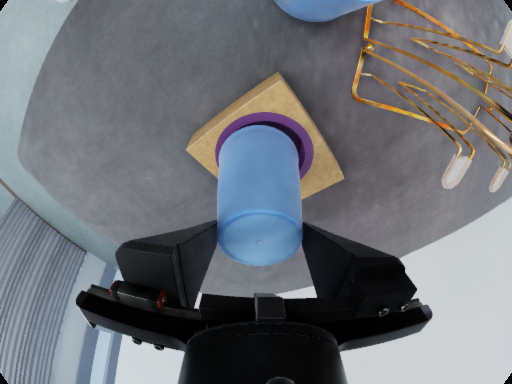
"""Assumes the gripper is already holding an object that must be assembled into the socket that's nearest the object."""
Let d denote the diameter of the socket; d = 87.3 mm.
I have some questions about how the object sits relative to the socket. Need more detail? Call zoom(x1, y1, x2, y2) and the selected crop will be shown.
zoom(150, 60, 390, 300)
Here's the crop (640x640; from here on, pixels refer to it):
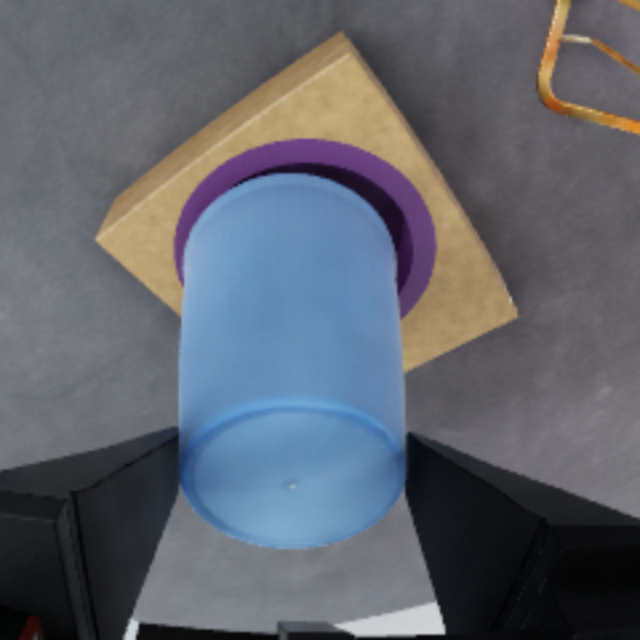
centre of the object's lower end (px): (289, 273)
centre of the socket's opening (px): (305, 260)
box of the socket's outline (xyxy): [197, 163, 413, 339]
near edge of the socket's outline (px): (304, 162)
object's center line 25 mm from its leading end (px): (290, 307)
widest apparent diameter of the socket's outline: 216 px
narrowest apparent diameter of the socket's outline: 176 px
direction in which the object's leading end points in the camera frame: [0.01, -0.59, 0.80]
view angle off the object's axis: 29°
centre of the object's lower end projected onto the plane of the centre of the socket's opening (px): (289, 261)
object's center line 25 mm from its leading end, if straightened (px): (289, 315)

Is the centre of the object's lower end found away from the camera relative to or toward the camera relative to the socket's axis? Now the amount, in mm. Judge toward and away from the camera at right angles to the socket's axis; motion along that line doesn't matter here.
0 mm

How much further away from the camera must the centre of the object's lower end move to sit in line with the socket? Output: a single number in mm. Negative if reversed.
0

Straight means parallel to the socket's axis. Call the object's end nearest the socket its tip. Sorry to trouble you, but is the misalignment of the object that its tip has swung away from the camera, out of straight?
Yes

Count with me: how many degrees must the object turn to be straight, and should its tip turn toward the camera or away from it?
8 degrees, toward the camera.
